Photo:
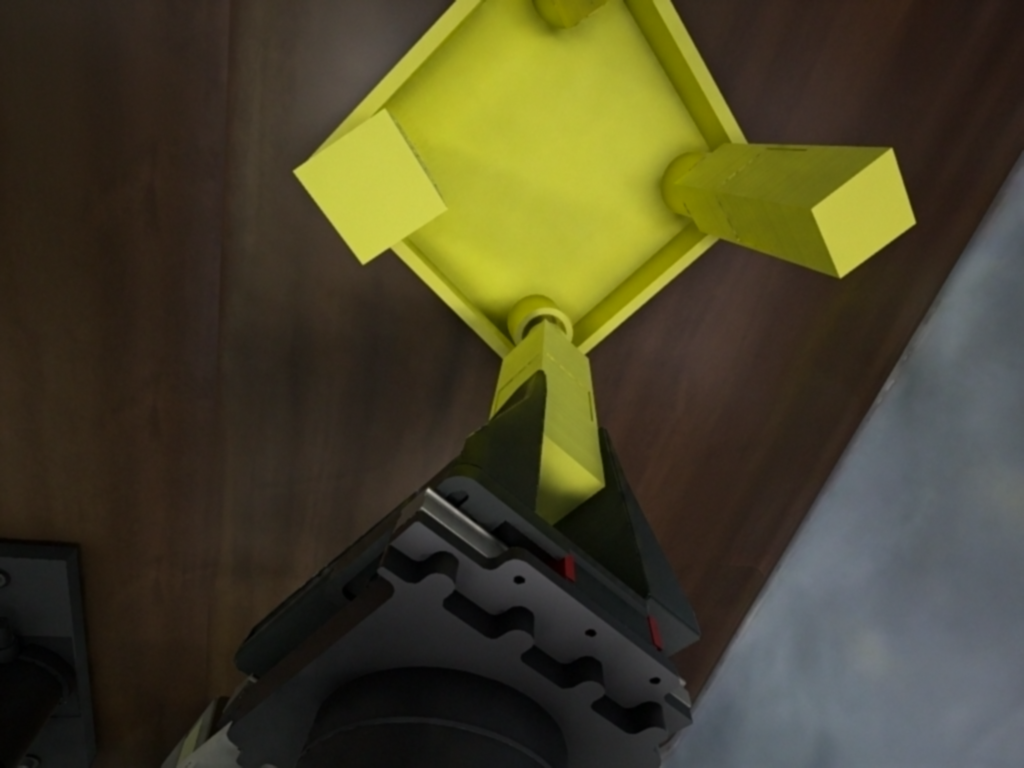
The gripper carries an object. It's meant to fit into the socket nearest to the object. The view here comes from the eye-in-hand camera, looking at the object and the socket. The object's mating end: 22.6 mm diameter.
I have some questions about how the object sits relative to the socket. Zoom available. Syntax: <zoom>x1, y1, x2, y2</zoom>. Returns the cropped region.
<zoom>500, 300, 600, 400</zoom>
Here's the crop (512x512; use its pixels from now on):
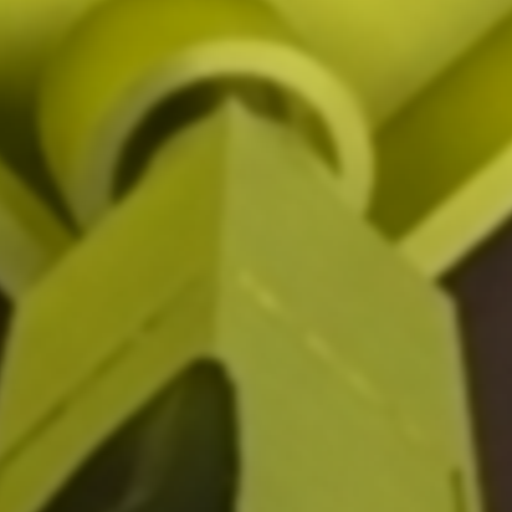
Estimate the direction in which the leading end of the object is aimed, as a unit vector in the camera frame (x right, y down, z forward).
[0.08, -0.45, 0.89]
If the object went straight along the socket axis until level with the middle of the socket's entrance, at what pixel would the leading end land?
(228, 191)
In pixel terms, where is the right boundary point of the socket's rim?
(341, 177)
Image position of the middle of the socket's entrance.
(226, 184)
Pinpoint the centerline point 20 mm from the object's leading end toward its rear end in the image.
(232, 280)
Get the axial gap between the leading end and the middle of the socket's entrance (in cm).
0.37 cm
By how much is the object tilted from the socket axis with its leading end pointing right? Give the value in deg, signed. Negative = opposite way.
15
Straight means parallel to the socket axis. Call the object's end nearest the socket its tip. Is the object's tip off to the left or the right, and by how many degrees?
The right, 15°
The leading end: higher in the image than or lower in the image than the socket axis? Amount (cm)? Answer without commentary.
lower, 0.07 cm
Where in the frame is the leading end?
(236, 203)
